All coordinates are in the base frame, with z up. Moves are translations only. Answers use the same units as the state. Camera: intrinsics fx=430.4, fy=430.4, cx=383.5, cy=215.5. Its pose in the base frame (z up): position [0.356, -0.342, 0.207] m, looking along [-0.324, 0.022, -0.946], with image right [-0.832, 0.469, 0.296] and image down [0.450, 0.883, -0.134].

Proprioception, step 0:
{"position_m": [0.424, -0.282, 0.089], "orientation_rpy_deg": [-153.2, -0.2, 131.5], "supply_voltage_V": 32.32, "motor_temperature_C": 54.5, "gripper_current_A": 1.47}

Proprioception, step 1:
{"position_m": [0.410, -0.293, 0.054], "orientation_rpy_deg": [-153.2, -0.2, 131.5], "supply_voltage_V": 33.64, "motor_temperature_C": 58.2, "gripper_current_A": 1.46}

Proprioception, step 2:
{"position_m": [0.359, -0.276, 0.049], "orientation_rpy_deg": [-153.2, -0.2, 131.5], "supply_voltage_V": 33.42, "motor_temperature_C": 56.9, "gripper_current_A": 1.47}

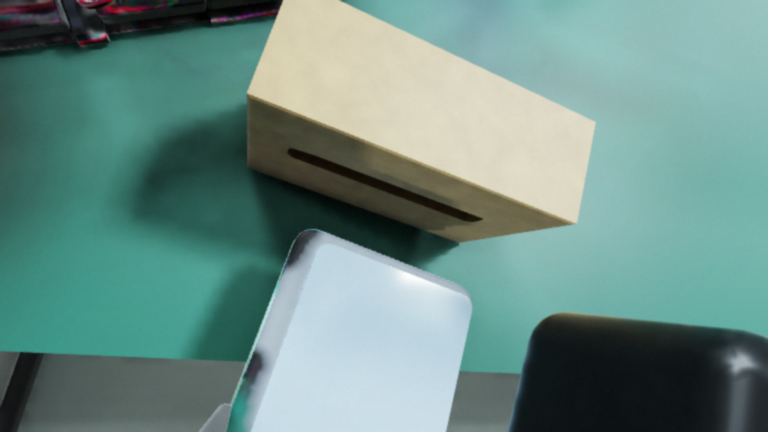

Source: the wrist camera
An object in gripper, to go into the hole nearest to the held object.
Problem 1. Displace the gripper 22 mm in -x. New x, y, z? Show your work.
Now at [0.359, -0.276, 0.049]
Move by [-0.022, 0.000, 0.000]
x: 0.359 - 0.022 = 0.337
y: -0.276 + 0.000 = -0.276
z: 0.049 + 0.000 = 0.049
=> [0.337, -0.276, 0.049]
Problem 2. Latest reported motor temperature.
56.9 C
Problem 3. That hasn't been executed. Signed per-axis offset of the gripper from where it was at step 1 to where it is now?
[-0.051, 0.017, -0.005]
